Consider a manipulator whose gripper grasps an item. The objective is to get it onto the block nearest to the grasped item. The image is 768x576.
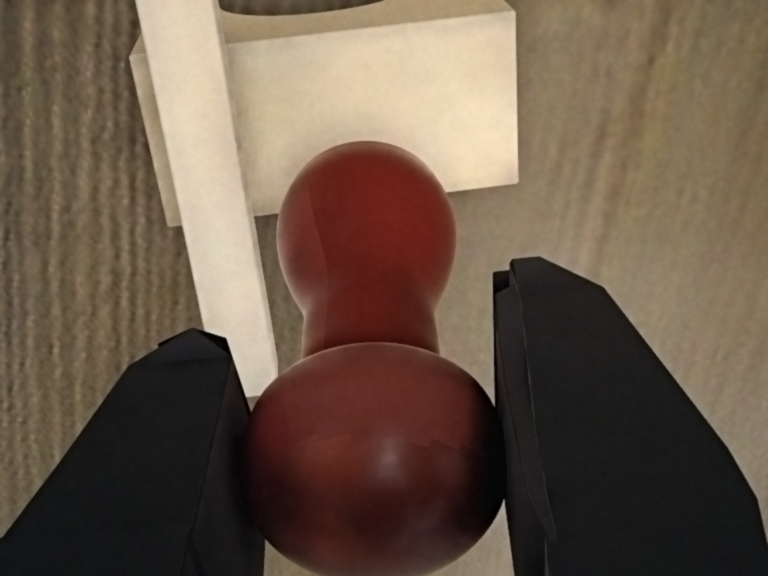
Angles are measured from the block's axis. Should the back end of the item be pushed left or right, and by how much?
Right, 6°
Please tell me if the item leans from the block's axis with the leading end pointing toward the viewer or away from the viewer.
Toward
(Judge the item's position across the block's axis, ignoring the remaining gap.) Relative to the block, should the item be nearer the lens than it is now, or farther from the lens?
Nearer
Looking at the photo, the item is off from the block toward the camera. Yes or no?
No
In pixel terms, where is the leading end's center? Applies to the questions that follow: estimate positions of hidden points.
(365, 207)
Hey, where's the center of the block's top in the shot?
(382, 118)
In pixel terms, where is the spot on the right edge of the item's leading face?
(444, 191)
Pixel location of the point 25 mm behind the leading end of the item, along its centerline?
(369, 321)
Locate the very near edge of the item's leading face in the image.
(345, 139)
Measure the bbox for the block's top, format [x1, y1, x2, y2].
[229, 9, 519, 217]
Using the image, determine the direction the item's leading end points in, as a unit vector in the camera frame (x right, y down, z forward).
[-0.03, -0.62, 0.78]
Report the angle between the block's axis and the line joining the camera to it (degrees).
20
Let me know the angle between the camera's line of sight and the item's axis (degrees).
34
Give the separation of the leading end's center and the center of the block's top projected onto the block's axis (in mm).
23.0
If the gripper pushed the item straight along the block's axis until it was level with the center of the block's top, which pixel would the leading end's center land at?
(353, 150)
